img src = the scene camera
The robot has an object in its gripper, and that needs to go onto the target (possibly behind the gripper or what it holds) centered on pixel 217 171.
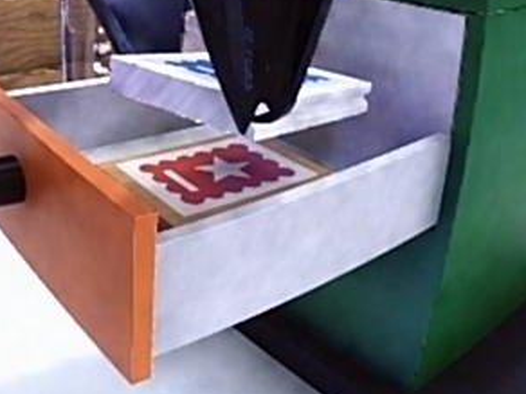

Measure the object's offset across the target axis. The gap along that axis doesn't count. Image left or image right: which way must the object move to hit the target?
Image left

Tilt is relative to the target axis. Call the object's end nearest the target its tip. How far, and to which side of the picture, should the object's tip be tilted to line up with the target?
6° to the right

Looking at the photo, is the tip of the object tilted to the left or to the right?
To the left.

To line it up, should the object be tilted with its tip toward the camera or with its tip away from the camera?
Tilt it 7° with its tip away from the camera.

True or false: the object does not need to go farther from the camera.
False
